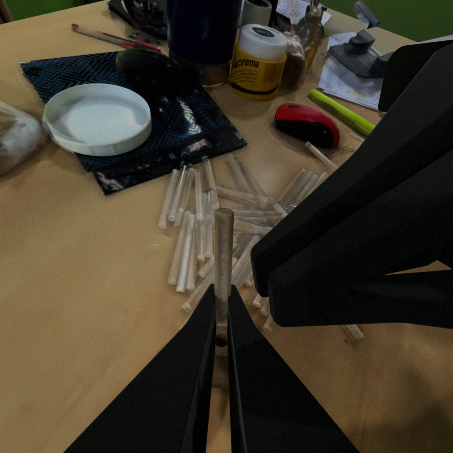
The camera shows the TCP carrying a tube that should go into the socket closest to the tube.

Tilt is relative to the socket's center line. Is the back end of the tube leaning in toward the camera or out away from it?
away
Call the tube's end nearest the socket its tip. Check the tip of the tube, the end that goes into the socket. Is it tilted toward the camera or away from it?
Toward the camera
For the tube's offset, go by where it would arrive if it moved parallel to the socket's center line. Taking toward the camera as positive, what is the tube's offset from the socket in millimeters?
5.9 mm
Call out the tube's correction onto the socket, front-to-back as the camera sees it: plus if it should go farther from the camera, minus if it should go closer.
+5.9 mm
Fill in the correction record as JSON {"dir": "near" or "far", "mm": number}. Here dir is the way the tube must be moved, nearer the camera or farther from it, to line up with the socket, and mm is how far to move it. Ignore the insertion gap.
{"dir": "far", "mm": 5.9}
